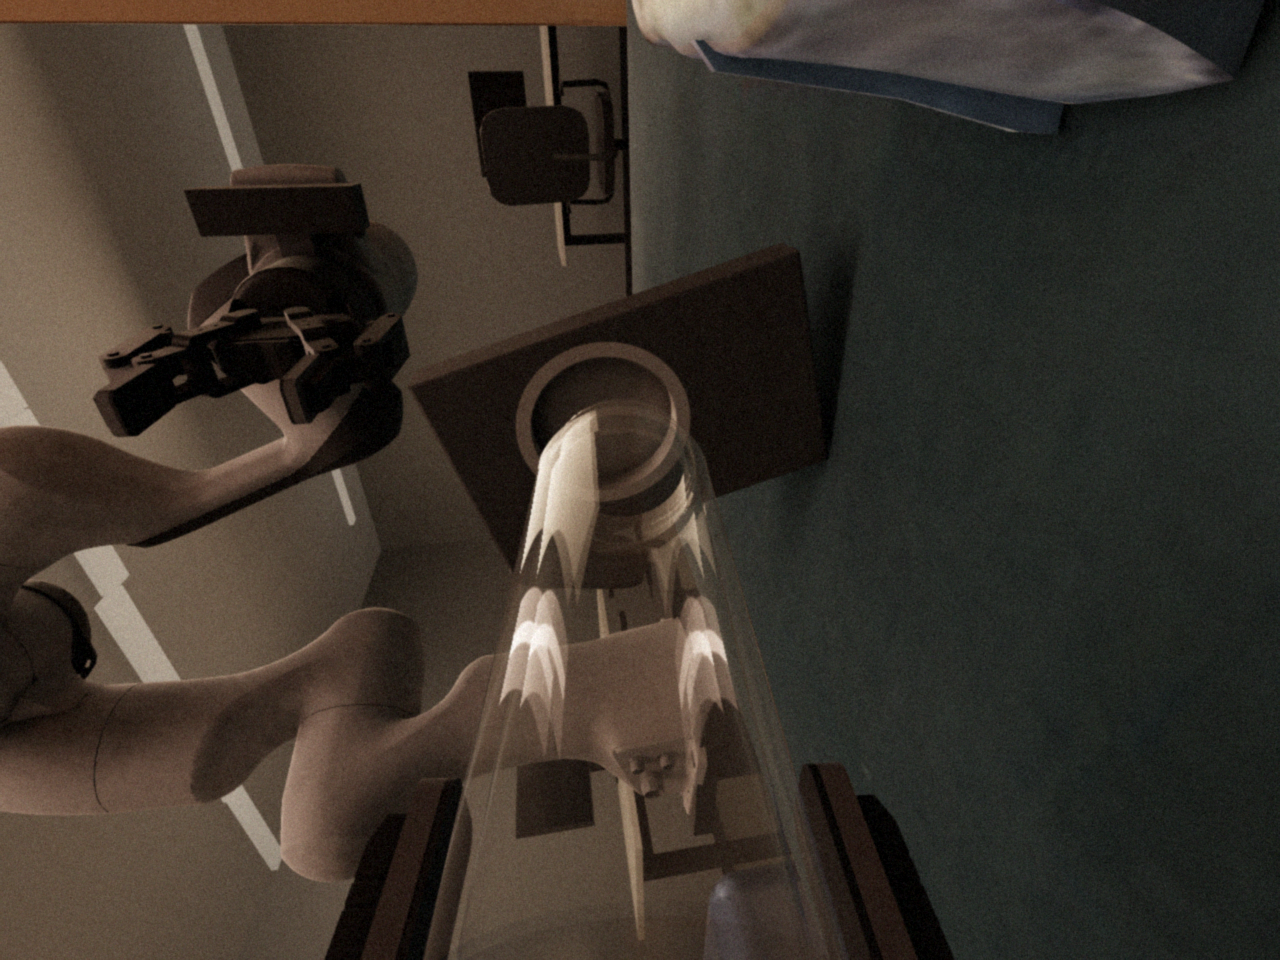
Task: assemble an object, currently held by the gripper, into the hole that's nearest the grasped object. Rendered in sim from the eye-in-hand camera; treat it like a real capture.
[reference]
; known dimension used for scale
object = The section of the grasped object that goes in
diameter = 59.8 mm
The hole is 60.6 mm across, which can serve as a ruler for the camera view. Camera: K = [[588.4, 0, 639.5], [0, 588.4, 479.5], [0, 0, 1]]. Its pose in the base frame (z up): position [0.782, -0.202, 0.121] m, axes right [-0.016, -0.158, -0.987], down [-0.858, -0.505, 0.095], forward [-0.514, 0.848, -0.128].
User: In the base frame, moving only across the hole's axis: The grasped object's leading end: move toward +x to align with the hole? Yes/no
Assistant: yes
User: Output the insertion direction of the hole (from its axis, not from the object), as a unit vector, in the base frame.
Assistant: [0.00, 1.00, 0.00]
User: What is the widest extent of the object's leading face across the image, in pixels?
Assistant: 138 px
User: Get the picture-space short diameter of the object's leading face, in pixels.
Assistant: 122 px
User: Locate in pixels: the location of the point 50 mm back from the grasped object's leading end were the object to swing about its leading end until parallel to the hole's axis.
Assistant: (641, 531)
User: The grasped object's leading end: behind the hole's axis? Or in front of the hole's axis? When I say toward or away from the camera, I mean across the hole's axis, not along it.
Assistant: behind
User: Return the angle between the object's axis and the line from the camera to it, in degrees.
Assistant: 28°
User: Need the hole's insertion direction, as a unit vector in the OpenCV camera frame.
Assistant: [-0.16, -0.51, 0.85]
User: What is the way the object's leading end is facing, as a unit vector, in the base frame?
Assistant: [-0.02, 0.99, -0.12]
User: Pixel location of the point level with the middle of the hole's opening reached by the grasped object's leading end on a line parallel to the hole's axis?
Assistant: (620, 456)
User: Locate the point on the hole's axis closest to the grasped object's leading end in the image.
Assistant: (606, 433)
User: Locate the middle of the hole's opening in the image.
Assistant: (604, 427)
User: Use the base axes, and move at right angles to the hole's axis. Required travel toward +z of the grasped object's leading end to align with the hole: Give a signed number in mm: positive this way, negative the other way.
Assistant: 6
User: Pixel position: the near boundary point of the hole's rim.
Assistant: (586, 359)
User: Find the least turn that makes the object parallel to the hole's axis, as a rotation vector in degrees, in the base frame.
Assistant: [7, 0, -1]
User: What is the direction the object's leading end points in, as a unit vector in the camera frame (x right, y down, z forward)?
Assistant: [-0.04, -0.49, 0.87]
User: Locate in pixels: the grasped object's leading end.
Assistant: (622, 462)
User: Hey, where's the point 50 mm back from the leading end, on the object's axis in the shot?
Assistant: (623, 530)
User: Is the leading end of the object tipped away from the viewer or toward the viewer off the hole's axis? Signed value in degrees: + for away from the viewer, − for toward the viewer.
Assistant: 3
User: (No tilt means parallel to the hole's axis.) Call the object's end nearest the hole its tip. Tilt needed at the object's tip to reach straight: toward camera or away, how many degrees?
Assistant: Toward, 3°
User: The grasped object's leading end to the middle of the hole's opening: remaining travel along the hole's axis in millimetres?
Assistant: 5 mm
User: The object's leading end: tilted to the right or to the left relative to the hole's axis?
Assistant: right
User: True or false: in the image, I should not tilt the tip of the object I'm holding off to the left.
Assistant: False
